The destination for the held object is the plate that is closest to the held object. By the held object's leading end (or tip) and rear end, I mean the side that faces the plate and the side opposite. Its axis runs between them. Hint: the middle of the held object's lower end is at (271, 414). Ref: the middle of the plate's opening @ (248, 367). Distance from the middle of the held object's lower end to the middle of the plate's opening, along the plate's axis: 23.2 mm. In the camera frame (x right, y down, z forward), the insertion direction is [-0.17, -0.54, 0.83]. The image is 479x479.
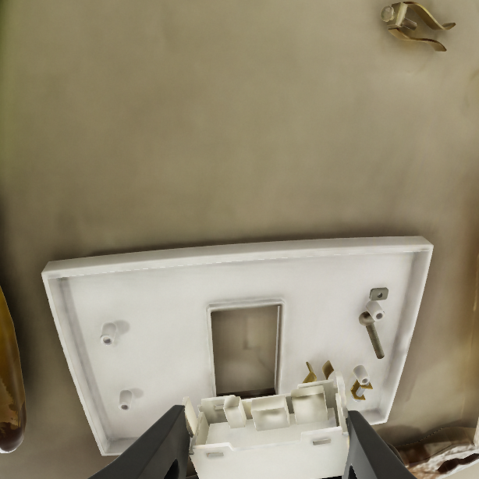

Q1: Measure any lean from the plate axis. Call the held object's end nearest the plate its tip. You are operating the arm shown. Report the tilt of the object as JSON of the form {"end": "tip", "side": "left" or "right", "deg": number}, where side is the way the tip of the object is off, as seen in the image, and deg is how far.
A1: {"end": "tip", "side": "right", "deg": 11}
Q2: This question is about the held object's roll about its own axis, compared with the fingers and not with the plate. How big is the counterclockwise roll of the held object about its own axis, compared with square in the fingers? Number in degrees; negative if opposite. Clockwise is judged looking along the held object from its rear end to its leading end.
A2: 12
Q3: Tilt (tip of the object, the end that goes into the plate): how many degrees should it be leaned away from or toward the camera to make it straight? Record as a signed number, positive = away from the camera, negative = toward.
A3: -11°
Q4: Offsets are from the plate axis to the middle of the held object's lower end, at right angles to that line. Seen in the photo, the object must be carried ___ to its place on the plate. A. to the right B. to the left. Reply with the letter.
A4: B
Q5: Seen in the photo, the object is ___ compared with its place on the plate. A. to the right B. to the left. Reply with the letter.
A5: A
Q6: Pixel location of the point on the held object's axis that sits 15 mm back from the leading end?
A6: (269, 448)
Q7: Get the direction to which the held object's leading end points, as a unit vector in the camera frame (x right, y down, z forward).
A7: [0.06, -0.42, 0.91]
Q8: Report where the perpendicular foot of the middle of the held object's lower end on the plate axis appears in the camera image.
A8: (259, 416)
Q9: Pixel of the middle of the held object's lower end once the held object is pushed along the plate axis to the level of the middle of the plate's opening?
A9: (258, 365)
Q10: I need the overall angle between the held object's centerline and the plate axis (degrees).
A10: 15°
